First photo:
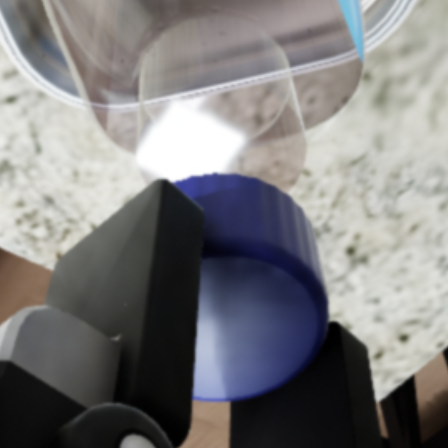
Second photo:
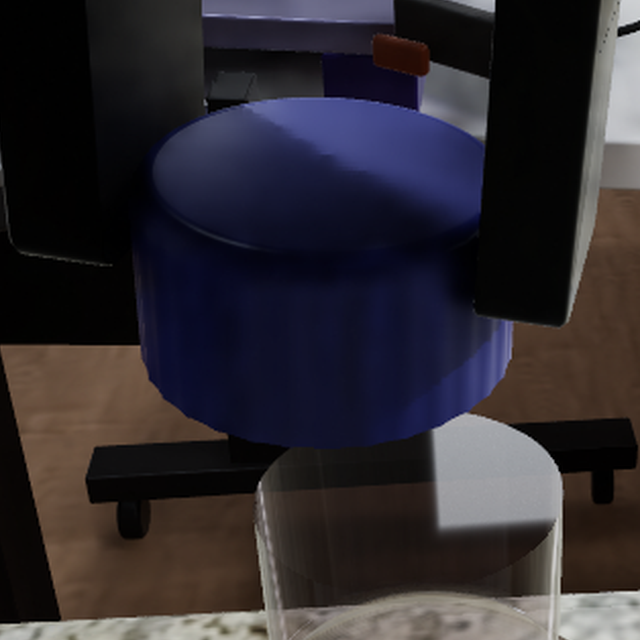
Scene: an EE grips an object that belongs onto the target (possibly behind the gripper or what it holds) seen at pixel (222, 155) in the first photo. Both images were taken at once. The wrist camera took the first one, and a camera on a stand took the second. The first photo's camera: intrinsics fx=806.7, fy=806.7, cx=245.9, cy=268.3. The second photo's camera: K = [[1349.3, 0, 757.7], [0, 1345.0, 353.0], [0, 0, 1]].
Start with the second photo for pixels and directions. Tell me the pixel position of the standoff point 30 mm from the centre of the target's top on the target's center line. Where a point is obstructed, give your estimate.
(398, 169)
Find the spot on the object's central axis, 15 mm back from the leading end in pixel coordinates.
(330, 188)
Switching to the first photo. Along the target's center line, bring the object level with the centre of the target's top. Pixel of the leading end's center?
(214, 224)
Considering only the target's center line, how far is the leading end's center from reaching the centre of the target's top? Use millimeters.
8.6 mm
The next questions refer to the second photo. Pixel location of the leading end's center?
(333, 338)
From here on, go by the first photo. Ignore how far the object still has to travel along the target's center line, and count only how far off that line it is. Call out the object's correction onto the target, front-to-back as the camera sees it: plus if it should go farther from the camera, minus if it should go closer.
-13.3 mm
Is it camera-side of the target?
No.
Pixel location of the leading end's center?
(217, 259)
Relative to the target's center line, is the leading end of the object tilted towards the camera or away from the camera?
Away
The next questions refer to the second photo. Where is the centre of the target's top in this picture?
(412, 493)
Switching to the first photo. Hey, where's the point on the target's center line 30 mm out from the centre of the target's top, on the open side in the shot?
(236, 292)
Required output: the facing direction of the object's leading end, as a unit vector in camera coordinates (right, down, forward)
[-0.08, -0.61, 0.79]
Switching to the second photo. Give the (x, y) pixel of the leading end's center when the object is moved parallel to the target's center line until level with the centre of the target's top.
(340, 419)
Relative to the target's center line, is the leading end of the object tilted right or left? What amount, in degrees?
Left, 2.4 degrees
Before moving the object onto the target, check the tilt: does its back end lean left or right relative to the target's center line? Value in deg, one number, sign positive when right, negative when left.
2.4
